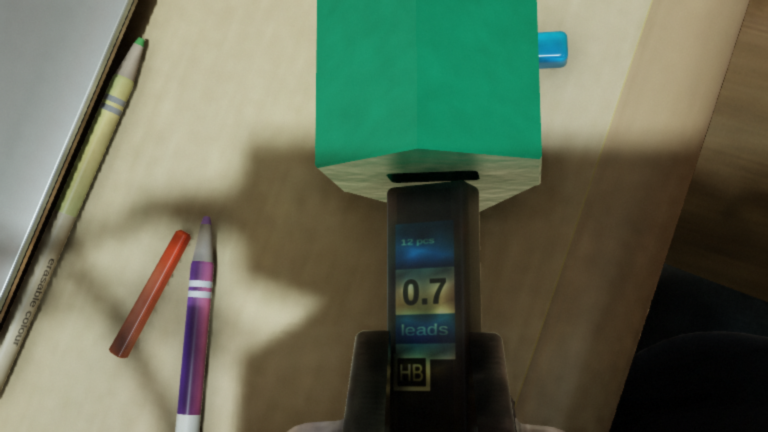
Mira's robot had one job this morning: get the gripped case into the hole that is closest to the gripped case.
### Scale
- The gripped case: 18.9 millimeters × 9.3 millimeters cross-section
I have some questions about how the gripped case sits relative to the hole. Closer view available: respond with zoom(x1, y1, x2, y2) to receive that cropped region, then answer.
zoom(190, 22, 600, 432)
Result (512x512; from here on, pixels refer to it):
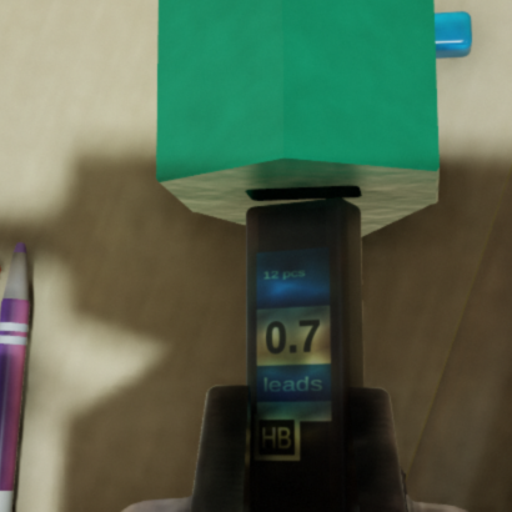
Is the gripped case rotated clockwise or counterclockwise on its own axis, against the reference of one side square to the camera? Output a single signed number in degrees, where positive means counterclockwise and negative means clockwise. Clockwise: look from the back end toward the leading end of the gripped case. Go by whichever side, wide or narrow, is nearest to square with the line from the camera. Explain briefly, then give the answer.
Across its leading end, its midline runs from (254, 210) to (353, 200)
Square to the camera, that would run from (249, 206) to (357, 205)
So it's rolled about 23° counterclockwise
Answer: 23
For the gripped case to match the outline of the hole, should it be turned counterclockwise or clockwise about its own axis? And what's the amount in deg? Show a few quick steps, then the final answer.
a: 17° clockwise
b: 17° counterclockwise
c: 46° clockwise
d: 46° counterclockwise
Across its leading end, its midline runs from (254, 210) to (353, 200)
Matched to the hole, that would run from (249, 207) to (357, 203)
So it's rolled about 17° counterclockwise
Answer: a
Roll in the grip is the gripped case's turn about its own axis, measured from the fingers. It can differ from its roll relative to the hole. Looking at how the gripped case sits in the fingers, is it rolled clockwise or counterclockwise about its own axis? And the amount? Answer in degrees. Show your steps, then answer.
Across its leading end, its midline runs from (254, 210) to (353, 200)
Square in the fingers, that would run from (249, 206) to (357, 205)
So it's rolled about 24° counterclockwise
Answer: Counterclockwise, 24°
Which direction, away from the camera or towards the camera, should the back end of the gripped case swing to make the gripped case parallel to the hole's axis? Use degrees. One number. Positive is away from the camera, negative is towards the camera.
1
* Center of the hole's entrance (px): (304, 193)
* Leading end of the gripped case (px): (303, 205)
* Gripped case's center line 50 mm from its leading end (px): (306, 499)
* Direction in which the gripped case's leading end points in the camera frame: [0.00, -0.98, 0.18]
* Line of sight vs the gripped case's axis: 78°
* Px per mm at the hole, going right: 5.7
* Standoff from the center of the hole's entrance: 2.2 mm
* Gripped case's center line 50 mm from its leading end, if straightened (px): (306, 499)
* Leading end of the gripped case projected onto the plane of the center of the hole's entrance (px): (302, 193)
